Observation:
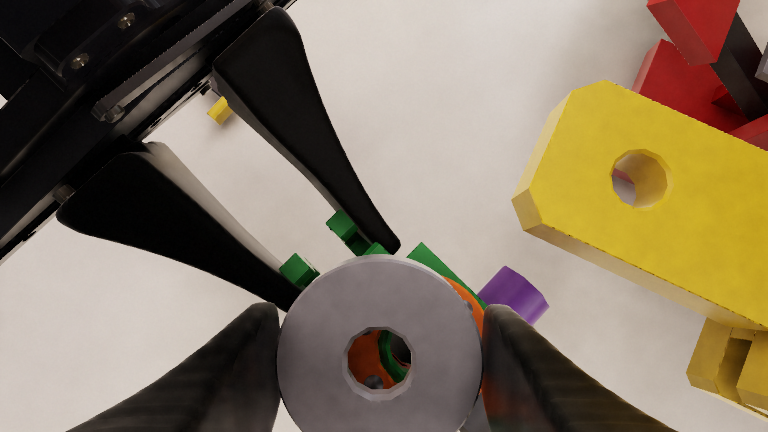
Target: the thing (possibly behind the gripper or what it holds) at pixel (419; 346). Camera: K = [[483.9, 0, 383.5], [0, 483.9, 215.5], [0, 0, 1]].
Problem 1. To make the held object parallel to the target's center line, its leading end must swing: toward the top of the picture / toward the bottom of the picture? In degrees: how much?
11.3° down
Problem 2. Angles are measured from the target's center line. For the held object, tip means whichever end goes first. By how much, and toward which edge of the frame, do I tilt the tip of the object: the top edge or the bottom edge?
11.3° toward the bottom edge
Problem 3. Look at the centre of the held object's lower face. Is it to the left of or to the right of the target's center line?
Left
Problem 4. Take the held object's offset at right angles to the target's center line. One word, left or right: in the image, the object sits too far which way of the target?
left
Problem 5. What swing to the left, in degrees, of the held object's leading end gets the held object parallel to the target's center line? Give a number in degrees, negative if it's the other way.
0.7
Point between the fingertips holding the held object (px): [379, 335]
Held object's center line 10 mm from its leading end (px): [379, 363]
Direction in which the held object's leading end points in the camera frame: [0.01, -0.03, 1.00]
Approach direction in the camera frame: [0.00, 0.17, 0.99]
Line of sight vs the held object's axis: 17.0°
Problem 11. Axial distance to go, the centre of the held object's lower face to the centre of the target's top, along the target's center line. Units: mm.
Can't tell exactly when looking along the axis: probably 2 to 16 mm. A look from the side would help.
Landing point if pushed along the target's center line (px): [380, 345]
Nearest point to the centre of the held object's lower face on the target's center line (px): [422, 350]
